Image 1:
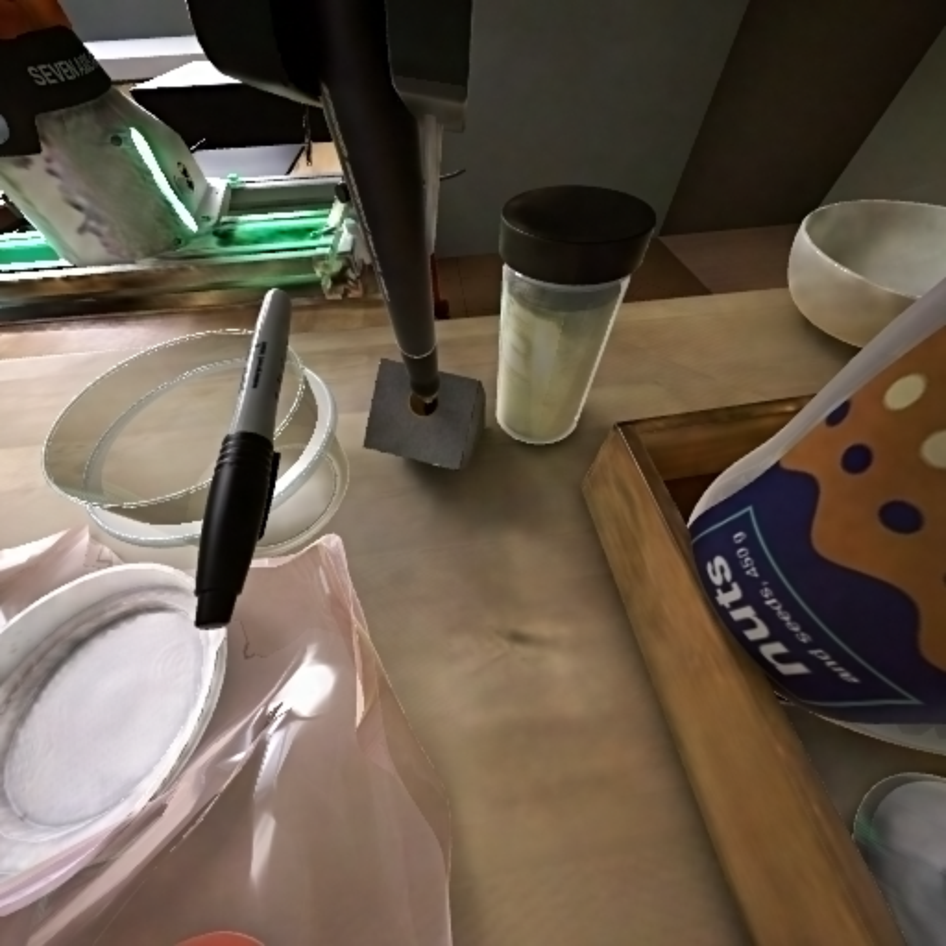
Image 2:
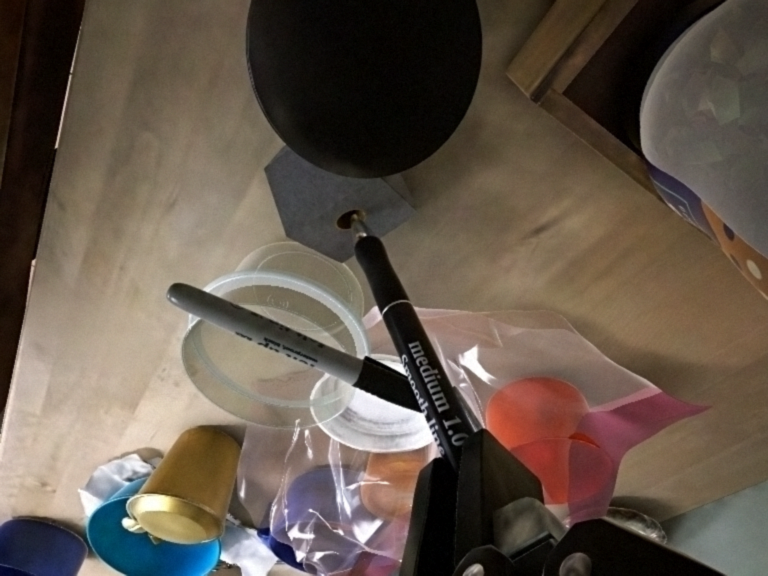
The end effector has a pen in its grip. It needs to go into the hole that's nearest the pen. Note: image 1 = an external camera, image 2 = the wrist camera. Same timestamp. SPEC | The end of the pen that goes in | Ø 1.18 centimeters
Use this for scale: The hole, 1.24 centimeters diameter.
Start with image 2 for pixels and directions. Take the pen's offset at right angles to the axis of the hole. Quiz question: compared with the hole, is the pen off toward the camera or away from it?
Toward it
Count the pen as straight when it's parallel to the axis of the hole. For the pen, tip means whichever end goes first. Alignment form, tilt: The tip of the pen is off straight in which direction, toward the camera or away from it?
The tip is off straight by 15° away from the camera.
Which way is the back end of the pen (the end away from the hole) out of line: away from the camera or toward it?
Toward it
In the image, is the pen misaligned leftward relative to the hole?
No
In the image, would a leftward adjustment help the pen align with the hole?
Yes
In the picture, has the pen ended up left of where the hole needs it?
No
